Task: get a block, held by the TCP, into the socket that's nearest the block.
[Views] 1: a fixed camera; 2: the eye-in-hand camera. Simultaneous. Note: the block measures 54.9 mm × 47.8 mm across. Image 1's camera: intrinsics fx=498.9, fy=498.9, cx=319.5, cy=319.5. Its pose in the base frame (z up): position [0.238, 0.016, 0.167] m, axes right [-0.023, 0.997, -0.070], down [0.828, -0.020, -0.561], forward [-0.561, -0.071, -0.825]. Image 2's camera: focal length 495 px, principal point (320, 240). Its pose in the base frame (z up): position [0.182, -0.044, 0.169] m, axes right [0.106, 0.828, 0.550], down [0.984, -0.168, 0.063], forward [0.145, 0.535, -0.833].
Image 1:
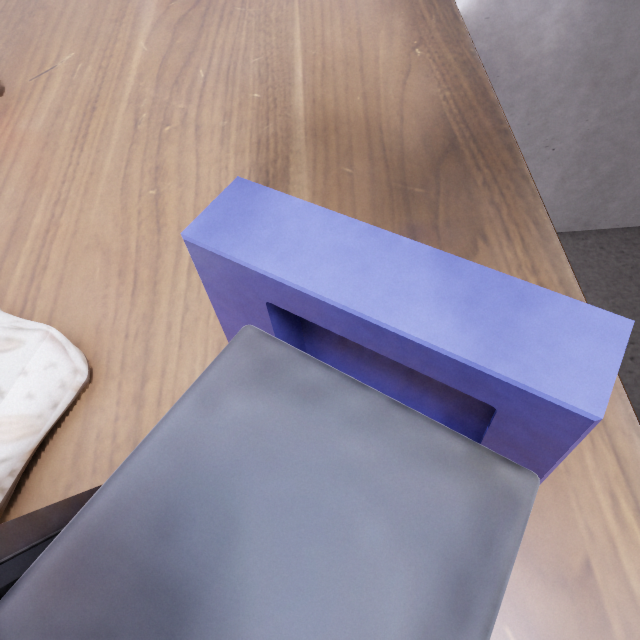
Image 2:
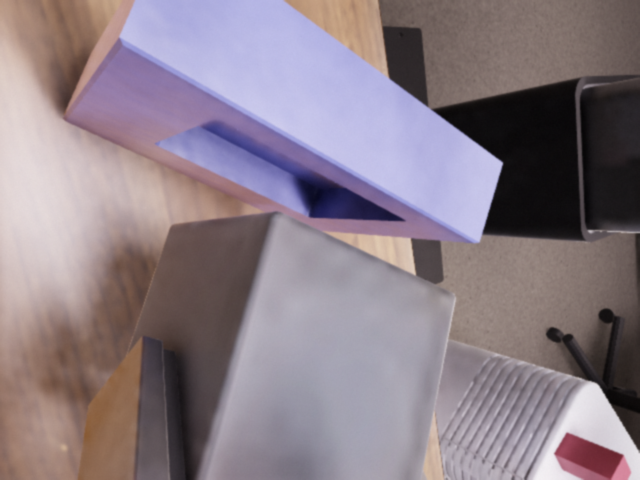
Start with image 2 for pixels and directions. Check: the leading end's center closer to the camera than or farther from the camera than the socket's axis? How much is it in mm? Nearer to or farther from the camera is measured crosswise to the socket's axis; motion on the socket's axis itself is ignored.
11.2 mm closer
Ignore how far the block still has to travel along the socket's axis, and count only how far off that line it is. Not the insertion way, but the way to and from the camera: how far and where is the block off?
11.2 mm too close to the camera
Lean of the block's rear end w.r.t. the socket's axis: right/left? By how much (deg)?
4° right
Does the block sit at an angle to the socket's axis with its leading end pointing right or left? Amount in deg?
4° left
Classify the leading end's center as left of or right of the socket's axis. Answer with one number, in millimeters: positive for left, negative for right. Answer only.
-15.2
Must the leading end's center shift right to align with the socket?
no
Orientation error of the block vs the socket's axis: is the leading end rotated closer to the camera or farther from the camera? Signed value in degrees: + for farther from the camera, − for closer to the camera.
5
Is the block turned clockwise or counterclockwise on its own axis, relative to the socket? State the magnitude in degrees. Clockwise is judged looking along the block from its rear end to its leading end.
4° clockwise
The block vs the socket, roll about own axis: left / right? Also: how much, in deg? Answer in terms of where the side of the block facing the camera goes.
4° right
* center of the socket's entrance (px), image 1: (370, 399)
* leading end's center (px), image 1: (365, 448)
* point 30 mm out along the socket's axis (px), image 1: (307, 505)
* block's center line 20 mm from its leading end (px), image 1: (314, 537)
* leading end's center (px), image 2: (311, 257)
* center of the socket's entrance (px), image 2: (275, 181)
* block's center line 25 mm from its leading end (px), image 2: (284, 359)
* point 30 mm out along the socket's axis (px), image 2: (236, 287)
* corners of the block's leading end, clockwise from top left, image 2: (169, 222), (277, 207), (459, 293), (329, 284)
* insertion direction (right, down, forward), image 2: [0.32, -0.94, 0.14]
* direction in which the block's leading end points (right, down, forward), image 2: [0.25, -0.94, 0.23]
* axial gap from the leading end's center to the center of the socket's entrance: 17.3 mm
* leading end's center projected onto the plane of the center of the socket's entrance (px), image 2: (334, 191)
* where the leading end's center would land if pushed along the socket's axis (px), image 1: (403, 382)
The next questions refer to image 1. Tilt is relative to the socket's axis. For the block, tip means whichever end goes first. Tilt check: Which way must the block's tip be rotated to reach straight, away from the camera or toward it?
The tip must be rotated 7° toward the camera.
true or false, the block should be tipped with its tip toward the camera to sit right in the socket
true
